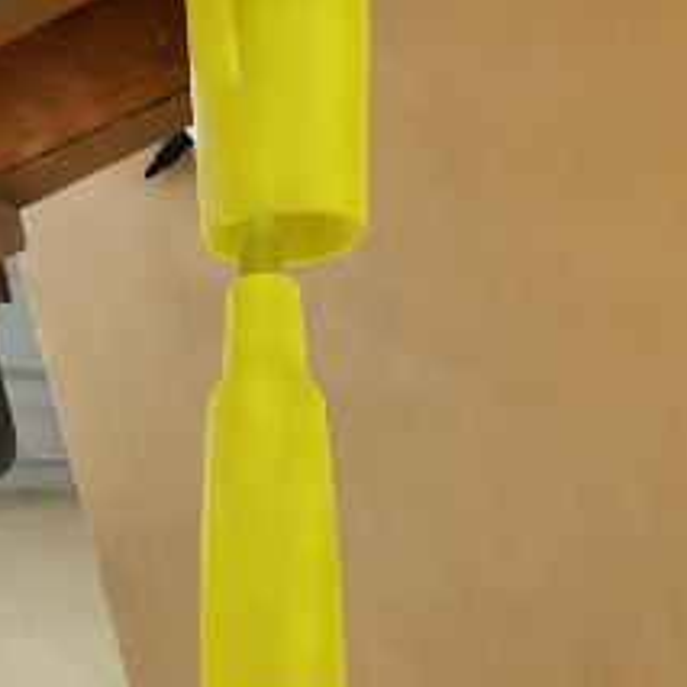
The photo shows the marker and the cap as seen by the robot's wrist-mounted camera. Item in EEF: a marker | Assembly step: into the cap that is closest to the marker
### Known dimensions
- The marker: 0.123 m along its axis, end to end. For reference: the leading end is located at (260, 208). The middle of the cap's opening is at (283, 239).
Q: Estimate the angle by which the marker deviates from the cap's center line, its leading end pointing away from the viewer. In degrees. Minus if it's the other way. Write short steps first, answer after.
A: If it were straight, the marker would be seen about 71° from end-on
It's seen about 58° from end-on
Its back end leans 71 - 58 = 13° toward the viewer, so its leading end points away from the viewer
So: 13
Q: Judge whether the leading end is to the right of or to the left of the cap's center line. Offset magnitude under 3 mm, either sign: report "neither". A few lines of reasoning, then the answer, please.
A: Leading end at (260, 208), cap at (283, 239)
Gap along the axis ≈ 0.7 mm
Pushed straight in, it lands at (260, 196)
Its miss has a component of 21.4 px to the left
Scale that way ≈ 13.26 px/mm
Offset = 21.4 / 13.26 = 1.6 mm
So: neither
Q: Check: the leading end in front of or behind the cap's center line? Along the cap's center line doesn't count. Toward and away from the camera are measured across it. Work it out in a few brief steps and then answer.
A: Leading end at (260, 208), cap at (283, 239)
Gap along the axis ≈ 0.7 mm
Pushed straight in, it lands at (260, 196)
Its miss has a component of 44.0 px toward the viewer
Scale that way ≈ 4.89 px/mm
Offset = 44.0 / 4.89 = 9.0 mm
So: In front
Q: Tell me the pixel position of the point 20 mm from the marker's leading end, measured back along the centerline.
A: (267, 491)
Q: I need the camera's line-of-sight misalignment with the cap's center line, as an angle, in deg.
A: 73 degrees
